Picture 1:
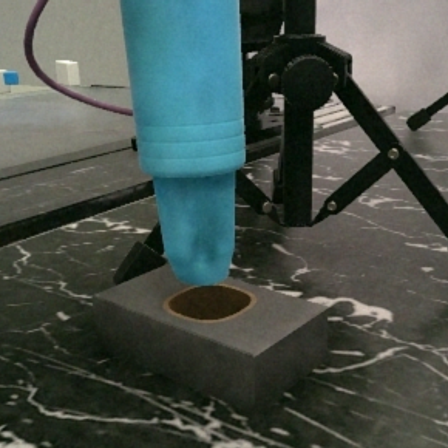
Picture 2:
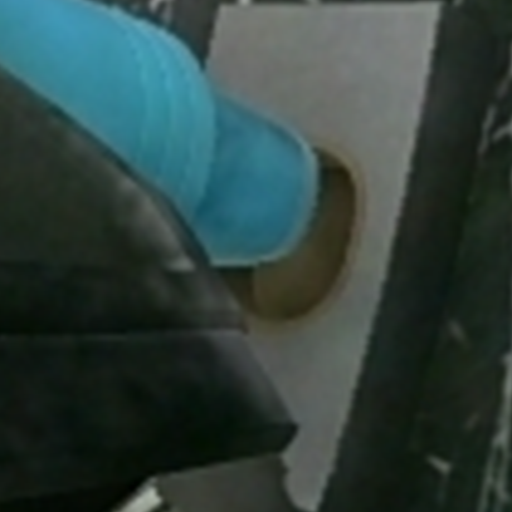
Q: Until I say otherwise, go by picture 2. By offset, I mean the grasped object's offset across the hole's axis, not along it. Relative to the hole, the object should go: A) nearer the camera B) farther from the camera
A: B
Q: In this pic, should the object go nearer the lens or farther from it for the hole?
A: Farther
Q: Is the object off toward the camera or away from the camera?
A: toward the camera
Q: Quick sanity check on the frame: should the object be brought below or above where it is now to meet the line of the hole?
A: Below
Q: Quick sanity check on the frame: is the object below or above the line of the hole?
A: Above
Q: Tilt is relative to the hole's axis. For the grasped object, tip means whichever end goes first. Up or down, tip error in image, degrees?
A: Up 3°
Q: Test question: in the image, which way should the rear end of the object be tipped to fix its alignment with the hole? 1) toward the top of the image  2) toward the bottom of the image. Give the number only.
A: 1
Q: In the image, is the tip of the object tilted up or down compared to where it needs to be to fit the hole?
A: up
